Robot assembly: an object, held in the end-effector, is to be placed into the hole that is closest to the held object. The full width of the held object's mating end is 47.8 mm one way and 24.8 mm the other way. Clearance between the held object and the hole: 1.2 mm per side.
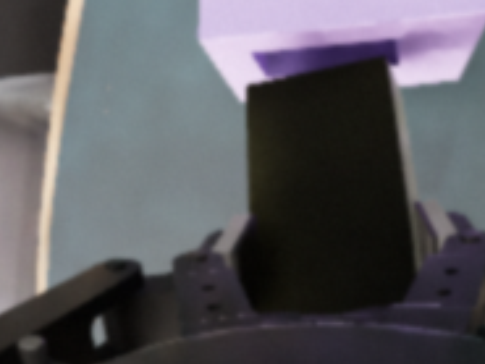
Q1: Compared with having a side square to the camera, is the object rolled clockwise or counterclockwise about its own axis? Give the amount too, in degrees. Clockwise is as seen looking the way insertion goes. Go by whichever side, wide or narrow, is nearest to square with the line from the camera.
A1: Counterclockwise, 15.6 deg
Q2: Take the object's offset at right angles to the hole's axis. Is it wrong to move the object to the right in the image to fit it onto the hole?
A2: No
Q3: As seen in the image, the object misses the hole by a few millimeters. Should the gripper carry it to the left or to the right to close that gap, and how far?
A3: To the right, 2.1 mm
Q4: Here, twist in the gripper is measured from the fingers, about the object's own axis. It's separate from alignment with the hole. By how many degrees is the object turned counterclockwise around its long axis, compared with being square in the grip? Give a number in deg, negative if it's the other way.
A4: 13.7
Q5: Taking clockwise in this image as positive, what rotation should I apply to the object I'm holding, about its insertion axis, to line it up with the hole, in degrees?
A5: +13.8°
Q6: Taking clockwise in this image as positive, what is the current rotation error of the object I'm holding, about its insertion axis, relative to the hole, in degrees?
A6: -13.8°
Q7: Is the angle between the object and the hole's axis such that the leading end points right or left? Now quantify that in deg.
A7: Right, 0.9 deg
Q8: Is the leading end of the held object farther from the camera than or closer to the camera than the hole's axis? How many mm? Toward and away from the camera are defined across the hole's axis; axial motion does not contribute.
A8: Can't tell exactly from this view: probably between 6.0 mm closer and 6.0 mm farther. I'd look again from closer, or from another side.
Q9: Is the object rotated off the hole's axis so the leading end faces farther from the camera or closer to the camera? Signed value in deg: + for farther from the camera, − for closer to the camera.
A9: 10.6
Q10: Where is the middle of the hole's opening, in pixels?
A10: (329, 59)
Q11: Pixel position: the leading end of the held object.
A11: (325, 86)
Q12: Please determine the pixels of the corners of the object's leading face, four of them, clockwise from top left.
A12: (245, 84), (385, 54), (401, 88), (273, 113)
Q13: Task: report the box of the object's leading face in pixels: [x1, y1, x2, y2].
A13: [245, 54, 401, 113]
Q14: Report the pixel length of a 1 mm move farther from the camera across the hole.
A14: 1.0
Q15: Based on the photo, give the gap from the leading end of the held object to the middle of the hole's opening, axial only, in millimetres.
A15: 9.9 mm
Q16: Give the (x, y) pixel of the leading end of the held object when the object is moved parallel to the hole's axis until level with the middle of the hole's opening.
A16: (322, 59)
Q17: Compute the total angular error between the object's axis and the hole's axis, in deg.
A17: 10.7 deg
